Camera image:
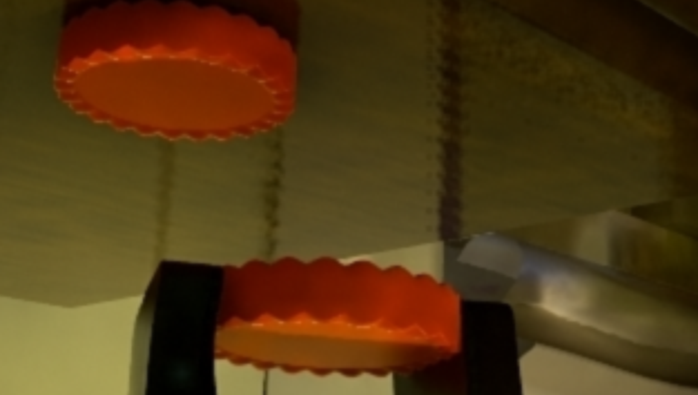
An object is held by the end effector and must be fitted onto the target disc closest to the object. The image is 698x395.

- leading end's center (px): (324, 295)
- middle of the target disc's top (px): (174, 101)
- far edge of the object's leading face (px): (312, 325)
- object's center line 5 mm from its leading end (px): (322, 336)
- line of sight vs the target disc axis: 69°
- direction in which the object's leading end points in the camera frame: [0.07, -0.93, 0.37]
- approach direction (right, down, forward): [0.08, -0.95, 0.29]
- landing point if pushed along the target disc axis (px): (333, 102)
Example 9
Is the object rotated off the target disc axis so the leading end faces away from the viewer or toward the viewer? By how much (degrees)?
away, 5°
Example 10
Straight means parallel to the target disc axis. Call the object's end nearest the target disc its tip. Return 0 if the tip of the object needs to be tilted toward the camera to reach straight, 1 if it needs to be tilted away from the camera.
0
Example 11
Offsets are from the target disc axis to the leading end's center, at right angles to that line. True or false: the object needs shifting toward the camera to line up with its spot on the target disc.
False
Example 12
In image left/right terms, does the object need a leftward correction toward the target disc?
Yes
